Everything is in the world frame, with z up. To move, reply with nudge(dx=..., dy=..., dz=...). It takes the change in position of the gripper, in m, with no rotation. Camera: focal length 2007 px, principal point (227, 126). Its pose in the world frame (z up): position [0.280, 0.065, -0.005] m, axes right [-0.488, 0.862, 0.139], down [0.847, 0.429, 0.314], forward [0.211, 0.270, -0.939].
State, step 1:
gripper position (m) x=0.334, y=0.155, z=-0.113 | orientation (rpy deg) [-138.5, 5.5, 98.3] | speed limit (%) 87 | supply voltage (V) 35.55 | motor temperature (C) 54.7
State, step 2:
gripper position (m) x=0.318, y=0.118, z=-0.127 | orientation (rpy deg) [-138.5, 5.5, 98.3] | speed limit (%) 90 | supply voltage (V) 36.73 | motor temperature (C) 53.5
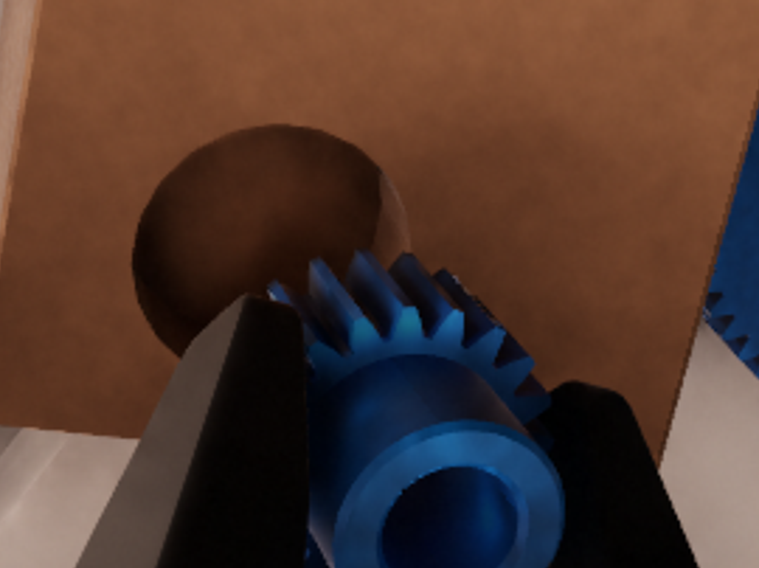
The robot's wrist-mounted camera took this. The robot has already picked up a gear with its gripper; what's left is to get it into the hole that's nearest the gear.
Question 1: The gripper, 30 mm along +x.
nudge(dx=0.030, dy=0.000, dz=0.000)
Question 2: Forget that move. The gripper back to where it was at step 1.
nudge(dx=0.016, dy=0.037, dz=0.014)
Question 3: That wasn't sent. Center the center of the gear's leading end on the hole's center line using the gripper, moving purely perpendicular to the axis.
nudge(dx=0.003, dy=0.001, dz=0.000)
